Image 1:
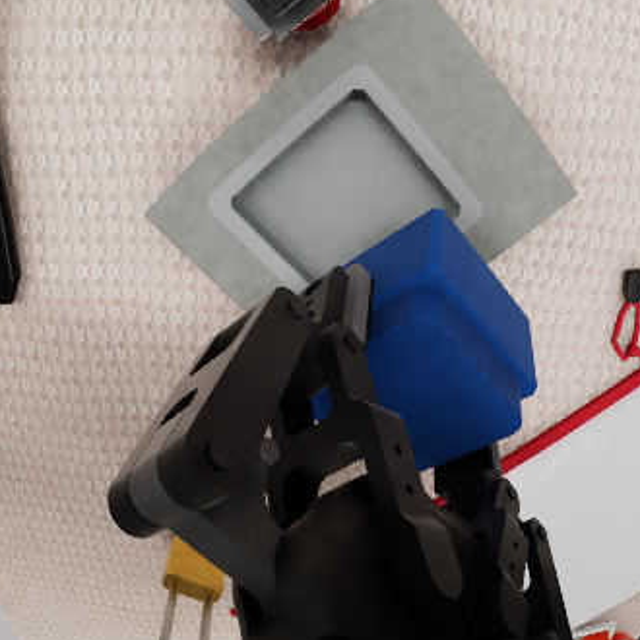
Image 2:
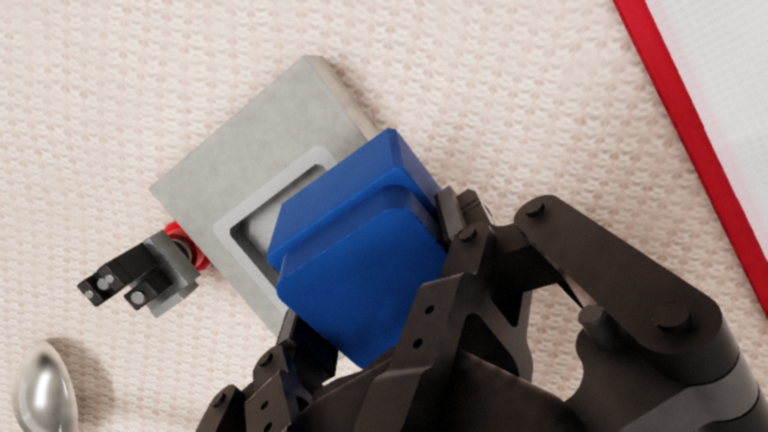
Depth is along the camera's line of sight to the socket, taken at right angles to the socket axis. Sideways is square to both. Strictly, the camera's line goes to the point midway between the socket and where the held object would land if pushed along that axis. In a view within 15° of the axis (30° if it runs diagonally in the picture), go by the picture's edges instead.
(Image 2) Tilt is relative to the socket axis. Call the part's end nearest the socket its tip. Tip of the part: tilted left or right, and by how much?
Left by 15°
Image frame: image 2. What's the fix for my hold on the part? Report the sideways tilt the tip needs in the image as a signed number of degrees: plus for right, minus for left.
15°
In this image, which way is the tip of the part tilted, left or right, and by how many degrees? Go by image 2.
Left, 15 degrees
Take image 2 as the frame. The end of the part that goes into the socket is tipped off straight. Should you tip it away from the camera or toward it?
away
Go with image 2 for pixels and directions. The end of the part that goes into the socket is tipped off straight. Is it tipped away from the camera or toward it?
toward
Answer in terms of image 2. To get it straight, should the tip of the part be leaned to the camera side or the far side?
Lean it 6° to the far side.
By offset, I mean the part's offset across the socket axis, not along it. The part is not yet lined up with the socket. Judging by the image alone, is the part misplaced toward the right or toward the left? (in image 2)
Toward the right
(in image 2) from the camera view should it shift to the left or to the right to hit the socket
to the left
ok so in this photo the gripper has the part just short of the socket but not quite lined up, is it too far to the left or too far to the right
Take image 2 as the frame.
too far to the right
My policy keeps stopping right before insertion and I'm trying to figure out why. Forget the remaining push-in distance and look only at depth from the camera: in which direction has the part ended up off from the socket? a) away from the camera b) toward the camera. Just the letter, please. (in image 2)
b
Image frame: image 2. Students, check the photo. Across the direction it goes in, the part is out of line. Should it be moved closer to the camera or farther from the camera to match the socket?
Farther
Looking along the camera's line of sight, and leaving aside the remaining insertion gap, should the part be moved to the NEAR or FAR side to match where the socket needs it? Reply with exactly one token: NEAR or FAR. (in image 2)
FAR
